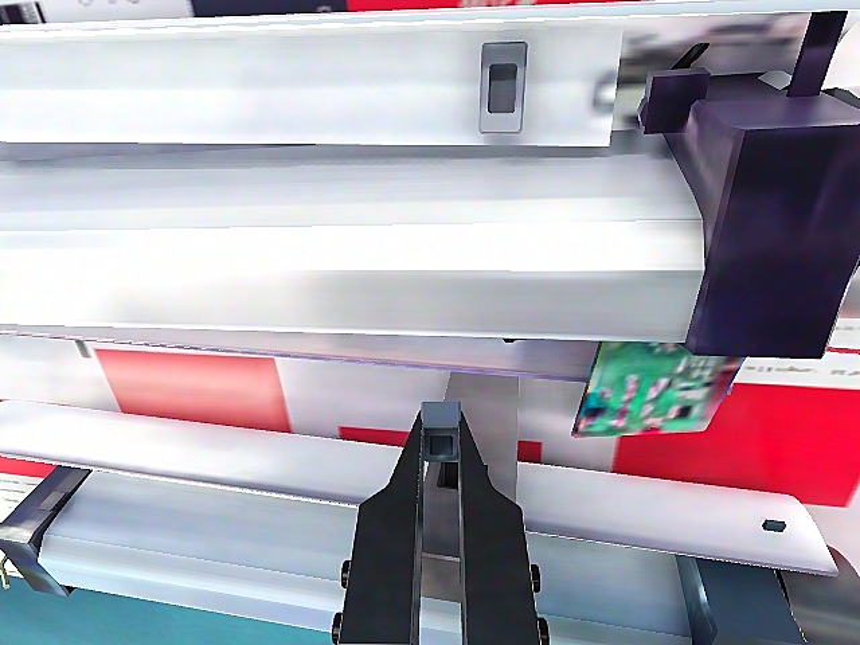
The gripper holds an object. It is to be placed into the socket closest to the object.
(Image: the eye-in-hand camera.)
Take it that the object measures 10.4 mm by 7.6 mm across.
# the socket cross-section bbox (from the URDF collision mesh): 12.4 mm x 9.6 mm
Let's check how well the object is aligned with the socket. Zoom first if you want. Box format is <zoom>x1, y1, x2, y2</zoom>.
<zoom>370, 370, 540, 540</zoom>
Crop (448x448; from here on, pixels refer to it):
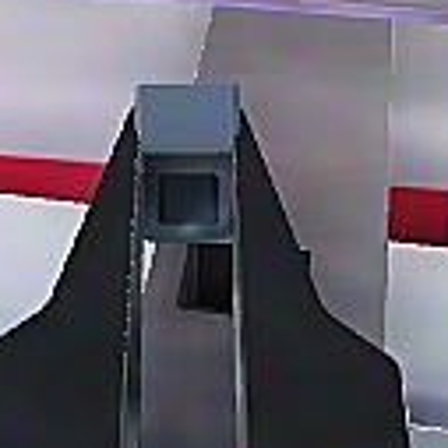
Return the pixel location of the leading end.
[189, 212]
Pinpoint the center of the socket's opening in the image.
[244, 279]
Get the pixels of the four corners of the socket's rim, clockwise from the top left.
[197, 242], [302, 255], [295, 319], [184, 304]
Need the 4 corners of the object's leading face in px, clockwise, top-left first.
[142, 181], [235, 181], [237, 244], [140, 244]
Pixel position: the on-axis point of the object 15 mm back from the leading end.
[187, 140]
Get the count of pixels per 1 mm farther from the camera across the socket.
6.6
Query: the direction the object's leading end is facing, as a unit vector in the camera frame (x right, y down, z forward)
[0.03, 0.68, 0.74]
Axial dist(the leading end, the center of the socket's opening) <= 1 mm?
no
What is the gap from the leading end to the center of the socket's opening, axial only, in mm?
10.9 mm
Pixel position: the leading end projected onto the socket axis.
[246, 207]
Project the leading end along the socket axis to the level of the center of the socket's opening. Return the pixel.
[189, 284]
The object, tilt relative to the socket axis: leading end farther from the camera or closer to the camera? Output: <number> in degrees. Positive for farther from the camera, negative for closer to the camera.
18.6
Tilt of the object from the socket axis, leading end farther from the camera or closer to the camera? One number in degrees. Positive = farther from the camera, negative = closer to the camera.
18.6
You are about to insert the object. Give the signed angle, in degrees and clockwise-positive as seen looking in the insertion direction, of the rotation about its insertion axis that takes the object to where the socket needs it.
+8.9°
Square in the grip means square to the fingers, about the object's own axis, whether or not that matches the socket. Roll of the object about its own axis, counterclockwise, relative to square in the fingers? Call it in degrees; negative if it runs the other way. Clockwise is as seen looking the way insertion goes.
0.3
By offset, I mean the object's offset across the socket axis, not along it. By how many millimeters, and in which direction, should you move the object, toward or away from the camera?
1.0 mm away from the camera
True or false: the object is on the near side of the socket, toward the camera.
True
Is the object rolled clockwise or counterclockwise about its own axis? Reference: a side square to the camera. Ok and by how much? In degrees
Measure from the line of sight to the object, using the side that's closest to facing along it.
clockwise, 0.7°
